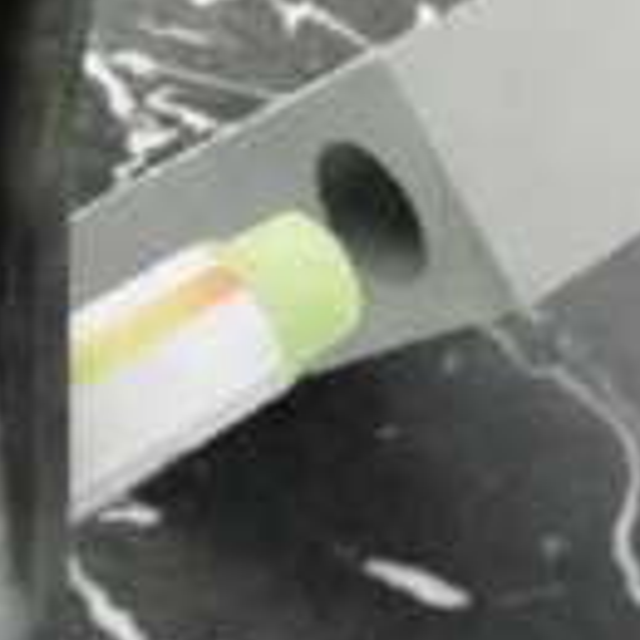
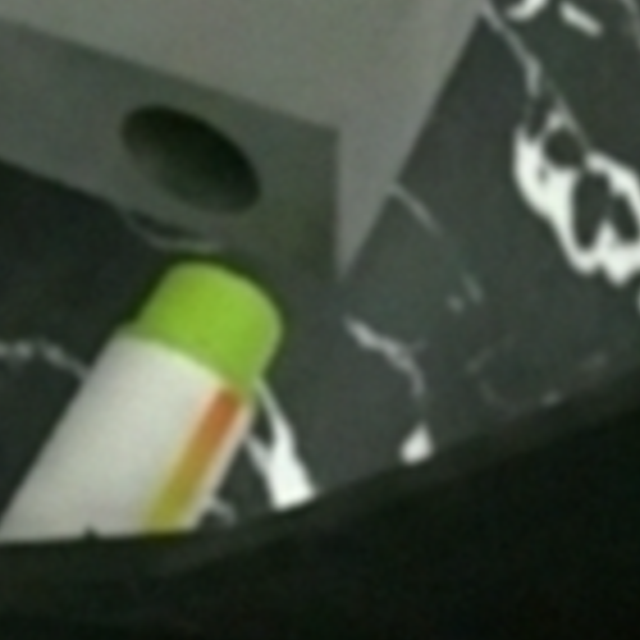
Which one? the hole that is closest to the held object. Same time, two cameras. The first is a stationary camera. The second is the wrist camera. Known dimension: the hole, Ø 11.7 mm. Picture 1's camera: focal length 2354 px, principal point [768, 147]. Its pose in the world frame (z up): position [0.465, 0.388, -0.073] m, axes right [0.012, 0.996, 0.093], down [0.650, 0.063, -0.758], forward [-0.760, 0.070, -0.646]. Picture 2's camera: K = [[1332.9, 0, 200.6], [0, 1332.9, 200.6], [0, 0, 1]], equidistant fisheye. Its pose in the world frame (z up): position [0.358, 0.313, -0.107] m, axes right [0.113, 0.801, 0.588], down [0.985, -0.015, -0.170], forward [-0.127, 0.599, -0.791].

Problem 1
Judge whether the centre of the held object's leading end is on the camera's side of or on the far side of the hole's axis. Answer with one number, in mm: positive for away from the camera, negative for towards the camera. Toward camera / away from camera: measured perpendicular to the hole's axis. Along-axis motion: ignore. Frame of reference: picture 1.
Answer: -7.6
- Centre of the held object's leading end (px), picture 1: [319, 269]
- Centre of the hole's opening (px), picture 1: [370, 215]
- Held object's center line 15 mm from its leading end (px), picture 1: [130, 383]
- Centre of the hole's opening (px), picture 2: [189, 161]
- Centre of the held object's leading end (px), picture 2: [225, 301]
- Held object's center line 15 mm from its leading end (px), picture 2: [124, 480]
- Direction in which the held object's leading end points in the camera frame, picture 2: [0.45, -0.74, 0.50]
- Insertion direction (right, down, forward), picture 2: [0.45, -0.74, 0.50]
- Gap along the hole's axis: 9.5 mm
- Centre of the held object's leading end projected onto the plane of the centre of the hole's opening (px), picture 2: [283, 201]
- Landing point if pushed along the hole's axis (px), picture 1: [427, 204]
